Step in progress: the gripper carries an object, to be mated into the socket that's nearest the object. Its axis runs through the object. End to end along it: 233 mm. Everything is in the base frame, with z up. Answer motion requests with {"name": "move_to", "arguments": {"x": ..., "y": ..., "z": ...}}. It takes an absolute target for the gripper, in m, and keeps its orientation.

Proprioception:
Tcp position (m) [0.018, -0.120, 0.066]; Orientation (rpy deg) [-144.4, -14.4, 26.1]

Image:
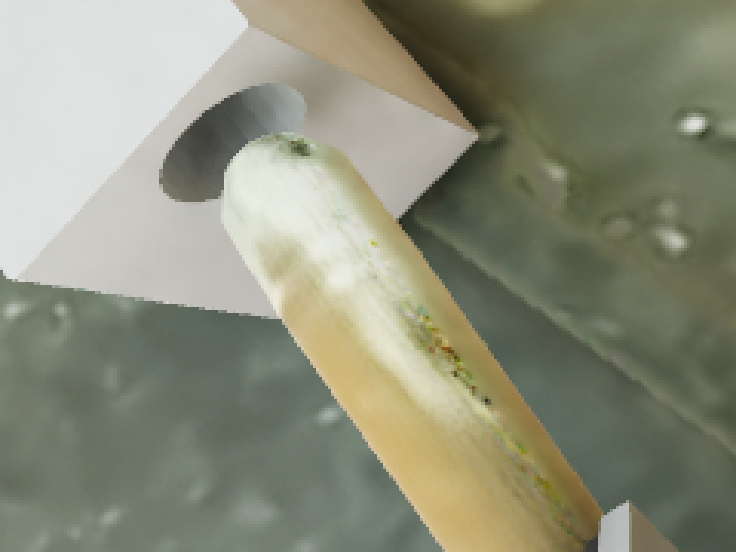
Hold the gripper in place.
{"name": "move_to", "arguments": {"x": 0.018, "y": -0.120, "z": 0.066}}
